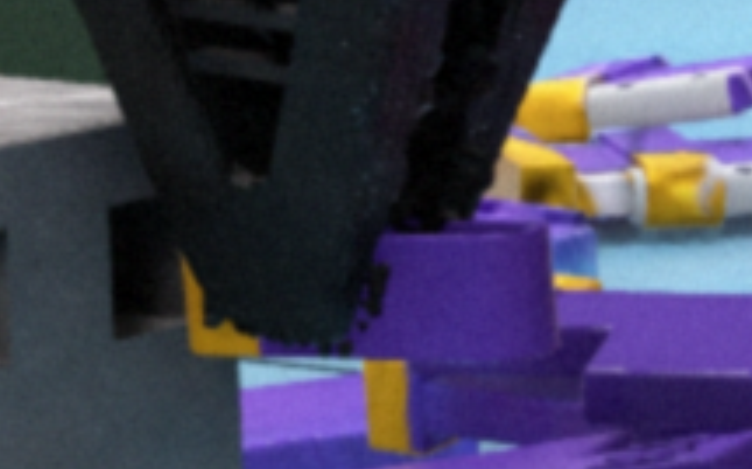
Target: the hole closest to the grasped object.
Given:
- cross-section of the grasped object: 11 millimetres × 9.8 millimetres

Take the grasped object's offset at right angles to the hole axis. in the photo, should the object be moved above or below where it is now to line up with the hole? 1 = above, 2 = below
1

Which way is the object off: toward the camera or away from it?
Away from the camera, 3 mm.

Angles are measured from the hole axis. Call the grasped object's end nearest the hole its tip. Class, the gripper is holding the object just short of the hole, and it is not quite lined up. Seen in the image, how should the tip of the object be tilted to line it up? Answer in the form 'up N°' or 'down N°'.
up 4°
